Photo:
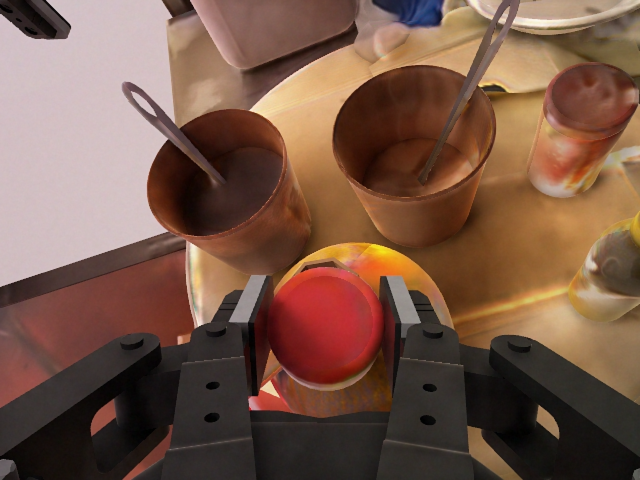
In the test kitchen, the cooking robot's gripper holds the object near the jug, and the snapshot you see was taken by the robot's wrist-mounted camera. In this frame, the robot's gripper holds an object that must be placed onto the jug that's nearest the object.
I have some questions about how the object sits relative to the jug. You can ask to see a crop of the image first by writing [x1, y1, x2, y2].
[140, 160, 460, 480]
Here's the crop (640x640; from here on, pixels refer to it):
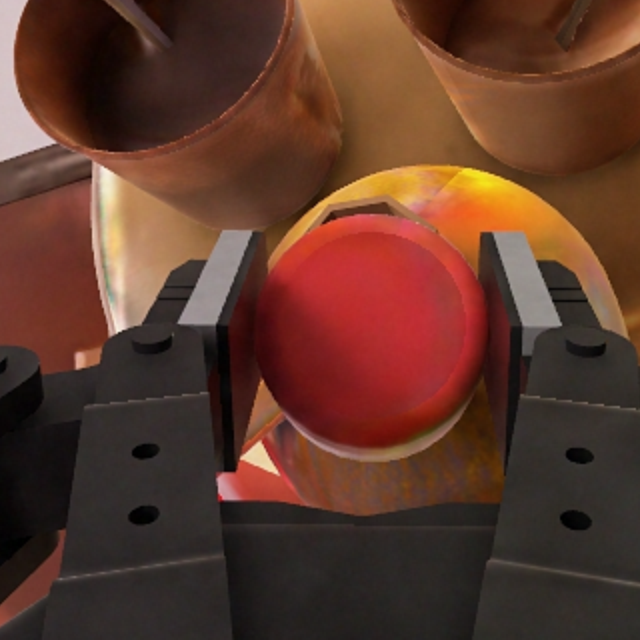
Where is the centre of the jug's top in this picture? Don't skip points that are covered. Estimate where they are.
(364, 270)
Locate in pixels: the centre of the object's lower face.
(373, 351)
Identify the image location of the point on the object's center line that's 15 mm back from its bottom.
(372, 331)
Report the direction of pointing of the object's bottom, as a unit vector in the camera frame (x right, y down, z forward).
[0.02, 0.39, 0.92]
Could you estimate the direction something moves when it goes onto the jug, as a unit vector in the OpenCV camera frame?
[0.24, 0.39, 0.89]
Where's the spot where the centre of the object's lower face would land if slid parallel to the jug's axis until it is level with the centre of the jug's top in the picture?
(382, 360)
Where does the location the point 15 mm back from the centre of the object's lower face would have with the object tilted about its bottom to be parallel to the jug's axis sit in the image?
(351, 331)
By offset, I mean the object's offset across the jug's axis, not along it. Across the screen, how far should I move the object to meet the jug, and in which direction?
3.2 mm to the left
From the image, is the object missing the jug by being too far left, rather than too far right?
No
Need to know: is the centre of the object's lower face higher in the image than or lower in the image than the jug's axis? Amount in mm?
16.6 mm lower
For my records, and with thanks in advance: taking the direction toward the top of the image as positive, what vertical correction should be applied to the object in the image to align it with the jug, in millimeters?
+16.6 mm
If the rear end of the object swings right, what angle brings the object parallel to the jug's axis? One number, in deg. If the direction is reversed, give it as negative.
-13
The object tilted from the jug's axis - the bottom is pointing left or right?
left
